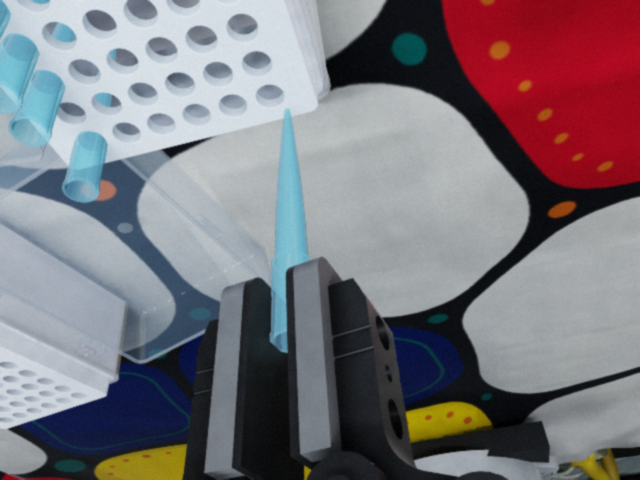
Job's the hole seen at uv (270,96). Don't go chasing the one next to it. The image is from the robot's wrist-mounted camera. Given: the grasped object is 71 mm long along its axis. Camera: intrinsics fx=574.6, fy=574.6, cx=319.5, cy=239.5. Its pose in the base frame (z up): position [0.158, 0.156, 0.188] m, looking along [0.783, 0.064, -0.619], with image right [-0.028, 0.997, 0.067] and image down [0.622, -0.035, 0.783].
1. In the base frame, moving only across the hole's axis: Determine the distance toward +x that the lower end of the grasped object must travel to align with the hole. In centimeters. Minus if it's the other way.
-0.20
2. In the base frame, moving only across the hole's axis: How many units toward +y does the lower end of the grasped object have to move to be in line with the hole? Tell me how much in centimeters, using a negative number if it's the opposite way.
-0.45
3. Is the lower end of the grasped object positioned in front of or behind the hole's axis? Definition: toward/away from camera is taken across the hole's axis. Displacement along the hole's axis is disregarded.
behind
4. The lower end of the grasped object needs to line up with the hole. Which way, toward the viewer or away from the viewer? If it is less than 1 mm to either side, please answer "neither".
toward
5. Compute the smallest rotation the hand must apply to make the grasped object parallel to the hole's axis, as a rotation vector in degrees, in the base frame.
[-1, 2, 0]
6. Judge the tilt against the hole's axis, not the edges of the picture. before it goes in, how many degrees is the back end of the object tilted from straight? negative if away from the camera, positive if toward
+2°
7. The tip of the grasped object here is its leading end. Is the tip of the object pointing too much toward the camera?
No
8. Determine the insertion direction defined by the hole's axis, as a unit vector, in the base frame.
[0.00, 0.00, -1.00]
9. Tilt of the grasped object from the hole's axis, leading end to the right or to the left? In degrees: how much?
1° right
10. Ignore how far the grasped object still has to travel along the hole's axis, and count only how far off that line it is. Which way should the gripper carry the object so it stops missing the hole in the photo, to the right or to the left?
It should carry it to the left.
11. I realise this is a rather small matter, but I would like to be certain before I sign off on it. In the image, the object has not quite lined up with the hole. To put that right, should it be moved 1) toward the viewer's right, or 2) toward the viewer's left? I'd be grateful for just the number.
2
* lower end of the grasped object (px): (287, 110)
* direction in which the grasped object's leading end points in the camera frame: [-0.05, -0.77, 0.64]
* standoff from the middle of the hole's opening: 0.33 cm
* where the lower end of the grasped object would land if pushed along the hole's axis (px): (286, 102)
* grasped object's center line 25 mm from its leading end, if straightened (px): (290, 176)
